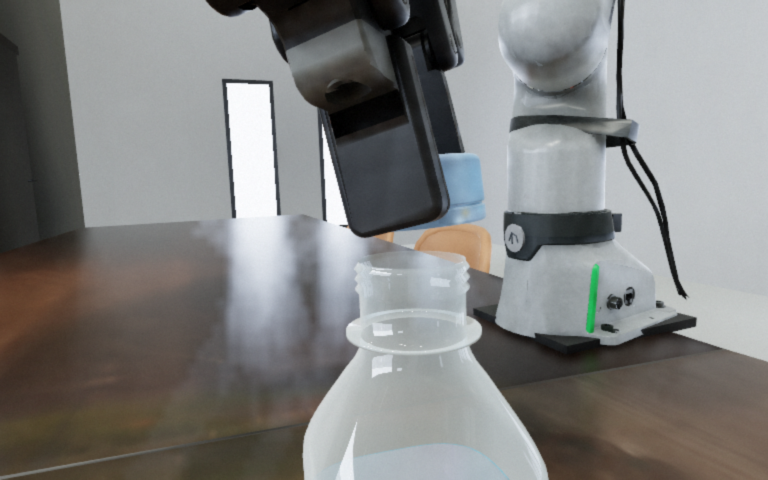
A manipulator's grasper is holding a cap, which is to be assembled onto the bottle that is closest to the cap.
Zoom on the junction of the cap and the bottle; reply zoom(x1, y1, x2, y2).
zoom(310, 150, 520, 360)
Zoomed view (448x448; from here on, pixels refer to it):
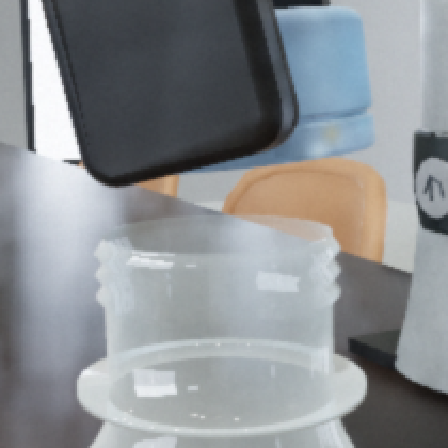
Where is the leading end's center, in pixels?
(241, 159)
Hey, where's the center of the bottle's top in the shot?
(216, 237)
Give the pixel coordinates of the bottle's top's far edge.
(217, 218)
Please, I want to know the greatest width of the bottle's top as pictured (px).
244
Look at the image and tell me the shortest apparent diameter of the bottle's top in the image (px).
42
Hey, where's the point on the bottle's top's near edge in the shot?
(215, 261)
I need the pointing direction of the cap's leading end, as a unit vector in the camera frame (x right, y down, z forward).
[0.11, 0.99, 0.09]
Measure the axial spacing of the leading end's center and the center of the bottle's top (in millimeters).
7.9
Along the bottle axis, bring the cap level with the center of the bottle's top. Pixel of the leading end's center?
(242, 226)
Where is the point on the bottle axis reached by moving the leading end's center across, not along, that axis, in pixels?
(214, 166)
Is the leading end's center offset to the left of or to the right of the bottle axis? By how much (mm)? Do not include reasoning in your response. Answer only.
3.0 mm right
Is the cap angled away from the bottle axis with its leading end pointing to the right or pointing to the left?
right
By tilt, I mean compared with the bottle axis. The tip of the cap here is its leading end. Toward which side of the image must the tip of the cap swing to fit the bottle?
Left
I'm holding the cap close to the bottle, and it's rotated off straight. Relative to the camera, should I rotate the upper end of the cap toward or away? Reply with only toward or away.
toward
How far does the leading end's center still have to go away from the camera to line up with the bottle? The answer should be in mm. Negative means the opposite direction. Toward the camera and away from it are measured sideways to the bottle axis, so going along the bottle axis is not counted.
-7.4
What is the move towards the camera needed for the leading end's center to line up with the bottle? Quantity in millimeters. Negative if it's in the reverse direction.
7.4
